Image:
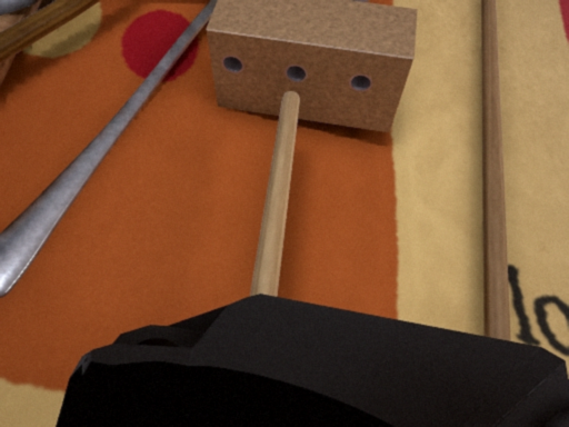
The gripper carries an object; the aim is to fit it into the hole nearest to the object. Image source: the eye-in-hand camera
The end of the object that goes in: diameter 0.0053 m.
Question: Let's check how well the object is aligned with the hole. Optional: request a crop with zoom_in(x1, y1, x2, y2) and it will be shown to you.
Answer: zoom_in(220, 20, 390, 190)
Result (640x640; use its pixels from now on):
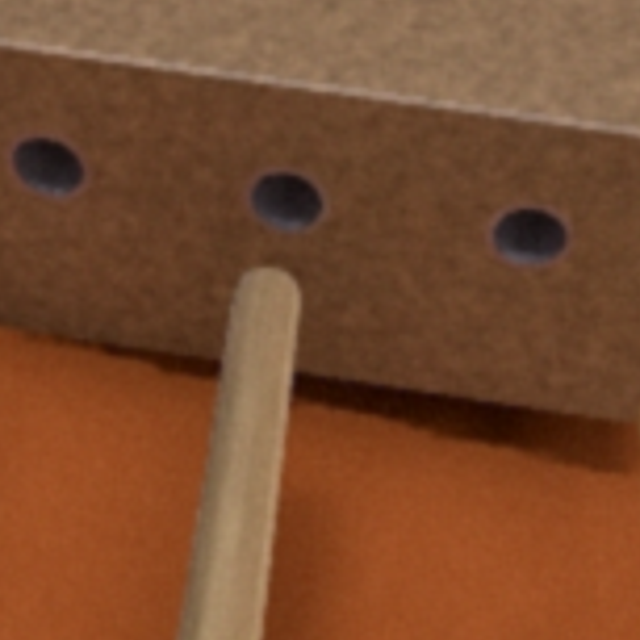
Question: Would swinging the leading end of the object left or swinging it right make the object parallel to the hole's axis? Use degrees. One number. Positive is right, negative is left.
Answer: 4.0
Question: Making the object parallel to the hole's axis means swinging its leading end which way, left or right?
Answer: Right
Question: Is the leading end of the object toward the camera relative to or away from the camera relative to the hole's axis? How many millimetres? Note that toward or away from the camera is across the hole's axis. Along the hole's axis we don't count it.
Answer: Toward, 4.7 mm
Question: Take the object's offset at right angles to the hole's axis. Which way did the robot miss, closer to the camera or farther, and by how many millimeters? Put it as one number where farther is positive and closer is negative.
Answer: -4.7 mm
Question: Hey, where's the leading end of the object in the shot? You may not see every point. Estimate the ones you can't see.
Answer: (268, 286)
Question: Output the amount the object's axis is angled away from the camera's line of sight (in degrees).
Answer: 44.6 degrees
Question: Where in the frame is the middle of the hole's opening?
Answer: (286, 201)
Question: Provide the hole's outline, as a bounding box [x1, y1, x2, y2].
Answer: [250, 173, 322, 229]
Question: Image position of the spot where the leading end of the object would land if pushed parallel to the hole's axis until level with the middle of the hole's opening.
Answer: (299, 160)
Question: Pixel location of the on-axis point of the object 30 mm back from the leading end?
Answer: (225, 595)
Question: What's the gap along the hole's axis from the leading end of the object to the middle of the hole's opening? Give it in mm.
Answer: 14.3 mm
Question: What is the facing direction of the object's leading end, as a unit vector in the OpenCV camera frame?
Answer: [0.11, -0.85, 0.52]
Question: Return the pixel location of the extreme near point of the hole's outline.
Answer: (292, 174)
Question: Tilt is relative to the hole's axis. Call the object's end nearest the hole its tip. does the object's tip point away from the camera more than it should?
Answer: yes
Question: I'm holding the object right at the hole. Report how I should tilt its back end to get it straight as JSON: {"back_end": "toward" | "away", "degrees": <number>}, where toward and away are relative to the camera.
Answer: {"back_end": "away", "degrees": 2.0}
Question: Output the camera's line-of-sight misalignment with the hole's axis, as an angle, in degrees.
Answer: 43.8 degrees
